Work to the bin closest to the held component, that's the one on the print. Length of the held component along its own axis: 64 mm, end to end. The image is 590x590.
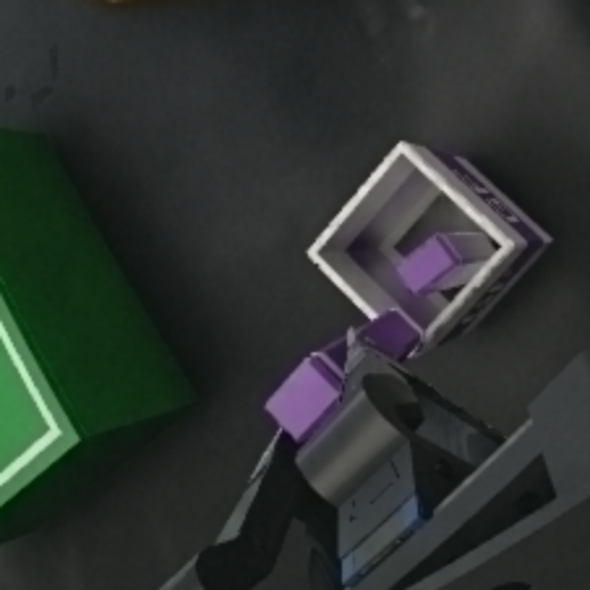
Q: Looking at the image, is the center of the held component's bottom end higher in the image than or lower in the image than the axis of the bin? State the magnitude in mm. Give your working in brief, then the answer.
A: Leading end at (393, 340), bin at (405, 250)
Gap along the axis ≈ 14.3 mm
Pushed straight in, it lands at (408, 334)
Its miss has a component of 83.0 px toward the bottom of the picture
Scale that way ≈ 3.15 px/mm
Offset = 83.0 / 3.15 = 26.3 mm
Answer: lower, 26.3 mm
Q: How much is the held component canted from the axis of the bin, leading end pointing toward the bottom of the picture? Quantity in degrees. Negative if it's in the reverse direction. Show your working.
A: Leading end at (393, 340)
50 mm back along its center line: (326, 385)
If it were straight, that would be at (326, 366)
The difference has a component of 19.5 px toward the bottom of the picture
At about 4.02 px/mm, that's 19.5 / 4.02 = 4.9 mm
Its tail end leans asin(4.9 / 50) = 6° that way, so its leading end points toward the top of the picture
Answer: -6
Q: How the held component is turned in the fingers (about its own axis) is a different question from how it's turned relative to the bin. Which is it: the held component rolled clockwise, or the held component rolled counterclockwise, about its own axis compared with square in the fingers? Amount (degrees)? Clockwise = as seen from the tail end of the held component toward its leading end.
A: clockwise, 1 degree
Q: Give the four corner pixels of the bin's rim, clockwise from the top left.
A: (401, 151), (502, 246), (409, 347), (315, 253)
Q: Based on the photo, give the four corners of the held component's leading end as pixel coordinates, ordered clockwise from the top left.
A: (399, 302), (430, 332), (388, 377), (358, 347)
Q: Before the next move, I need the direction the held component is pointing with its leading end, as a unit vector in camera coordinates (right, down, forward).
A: [0.31, -0.03, 0.95]
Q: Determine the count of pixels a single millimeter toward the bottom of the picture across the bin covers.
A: 3.2
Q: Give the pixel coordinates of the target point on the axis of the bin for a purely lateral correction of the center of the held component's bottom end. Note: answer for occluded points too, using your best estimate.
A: (390, 251)
